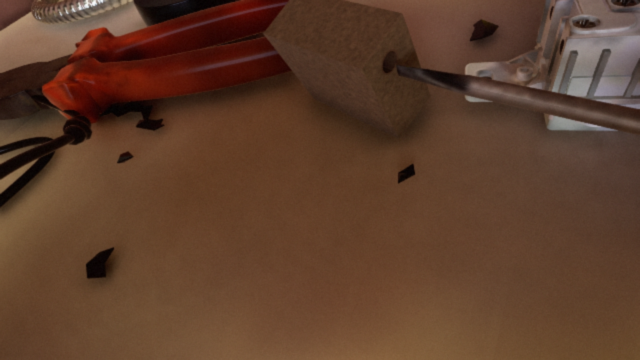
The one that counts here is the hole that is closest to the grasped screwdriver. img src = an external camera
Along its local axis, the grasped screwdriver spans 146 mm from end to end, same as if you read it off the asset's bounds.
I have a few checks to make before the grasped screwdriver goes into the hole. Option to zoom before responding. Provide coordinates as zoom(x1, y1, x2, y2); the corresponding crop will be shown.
zoom(360, 0, 550, 190)
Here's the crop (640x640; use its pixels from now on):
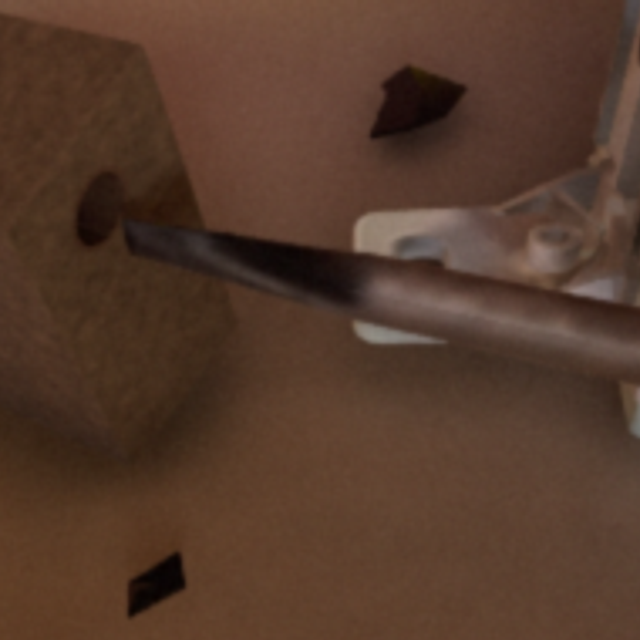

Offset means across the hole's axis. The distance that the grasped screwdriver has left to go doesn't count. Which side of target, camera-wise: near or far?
Far.

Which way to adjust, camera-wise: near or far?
Near.
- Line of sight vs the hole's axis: 56 degrees
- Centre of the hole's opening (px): (100, 209)
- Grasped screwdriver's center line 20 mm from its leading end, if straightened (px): (351, 312)
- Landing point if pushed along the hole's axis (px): (104, 228)
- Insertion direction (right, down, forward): [-0.68, -0.44, 0.59]

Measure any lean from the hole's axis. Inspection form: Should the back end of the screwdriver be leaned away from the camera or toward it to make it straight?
The back end should be leaned 7° toward the camera.

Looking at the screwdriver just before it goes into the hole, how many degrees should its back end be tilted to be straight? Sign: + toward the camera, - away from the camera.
+7°
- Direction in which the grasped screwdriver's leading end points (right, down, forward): [-0.78, -0.35, 0.52]
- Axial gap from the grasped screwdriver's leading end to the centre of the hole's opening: 2.3 mm
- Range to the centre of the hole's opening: 10.7 cm

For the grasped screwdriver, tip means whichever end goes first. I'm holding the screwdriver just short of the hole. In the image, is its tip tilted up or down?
Down

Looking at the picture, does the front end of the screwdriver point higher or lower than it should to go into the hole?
lower
